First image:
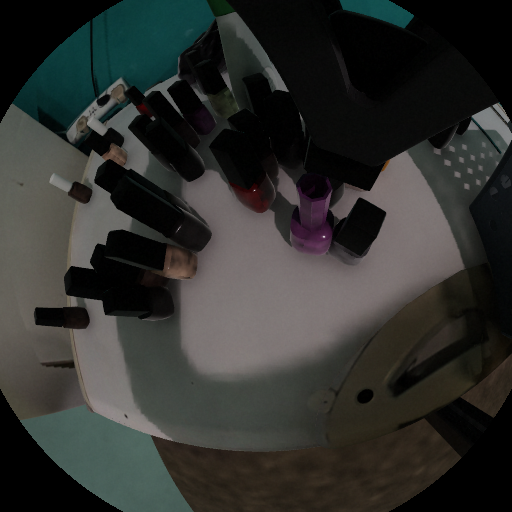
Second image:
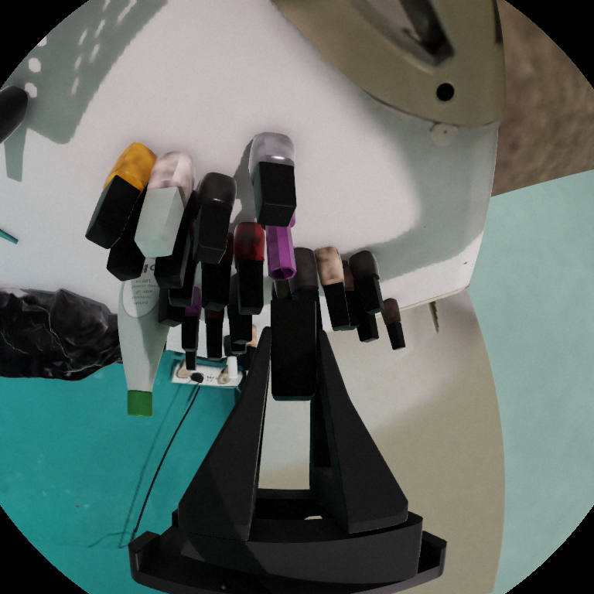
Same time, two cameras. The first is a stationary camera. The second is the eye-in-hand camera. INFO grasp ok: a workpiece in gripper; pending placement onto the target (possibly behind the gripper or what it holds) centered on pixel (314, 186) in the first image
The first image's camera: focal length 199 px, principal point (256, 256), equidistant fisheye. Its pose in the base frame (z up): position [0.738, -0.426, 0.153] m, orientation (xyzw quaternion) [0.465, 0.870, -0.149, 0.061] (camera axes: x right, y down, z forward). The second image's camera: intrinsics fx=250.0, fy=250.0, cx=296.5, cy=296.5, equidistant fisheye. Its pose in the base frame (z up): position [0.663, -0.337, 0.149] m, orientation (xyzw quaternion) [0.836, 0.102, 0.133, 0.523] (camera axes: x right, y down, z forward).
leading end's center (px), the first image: (342, 156)
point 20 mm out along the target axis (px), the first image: (314, 154)
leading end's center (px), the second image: (292, 310)
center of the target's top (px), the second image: (282, 273)
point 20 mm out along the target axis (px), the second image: (285, 308)
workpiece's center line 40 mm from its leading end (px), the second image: (293, 398)
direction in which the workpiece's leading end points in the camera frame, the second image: [-0.01, -0.85, 0.52]
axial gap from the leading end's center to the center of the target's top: 25.1 mm
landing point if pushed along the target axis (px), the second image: (287, 264)
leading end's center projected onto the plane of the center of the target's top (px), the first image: (333, 196)
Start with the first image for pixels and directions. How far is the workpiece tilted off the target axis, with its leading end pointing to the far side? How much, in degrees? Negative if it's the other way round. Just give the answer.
-6
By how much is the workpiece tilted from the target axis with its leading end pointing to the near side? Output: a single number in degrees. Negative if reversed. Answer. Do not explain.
6
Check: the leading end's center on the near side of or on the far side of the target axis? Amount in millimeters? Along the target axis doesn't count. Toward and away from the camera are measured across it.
near side, 3.5 mm
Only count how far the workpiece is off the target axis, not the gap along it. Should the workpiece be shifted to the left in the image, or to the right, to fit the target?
It should be shifted to the left.
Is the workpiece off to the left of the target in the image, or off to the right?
It's off to the right.
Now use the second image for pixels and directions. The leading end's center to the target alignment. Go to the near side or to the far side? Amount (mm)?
far side, 8.8 mm
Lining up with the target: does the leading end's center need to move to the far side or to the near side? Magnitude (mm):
far side, 8.8 mm
